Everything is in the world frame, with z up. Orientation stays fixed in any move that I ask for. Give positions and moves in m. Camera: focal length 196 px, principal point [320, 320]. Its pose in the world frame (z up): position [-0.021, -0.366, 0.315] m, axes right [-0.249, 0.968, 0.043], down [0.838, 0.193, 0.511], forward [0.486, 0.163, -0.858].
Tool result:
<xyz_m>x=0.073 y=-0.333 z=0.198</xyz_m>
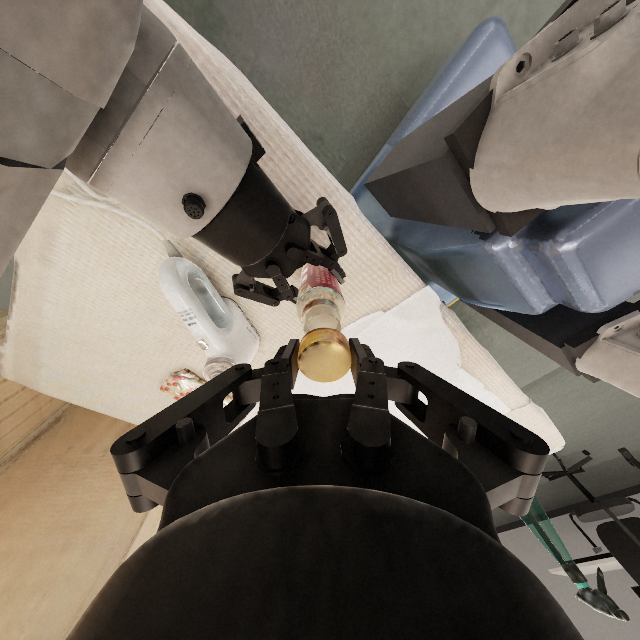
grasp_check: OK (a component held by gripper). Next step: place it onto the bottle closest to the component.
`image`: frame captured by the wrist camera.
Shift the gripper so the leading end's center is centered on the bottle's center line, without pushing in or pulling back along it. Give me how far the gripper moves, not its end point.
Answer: x=-0.003 y=-0.001 z=0.000
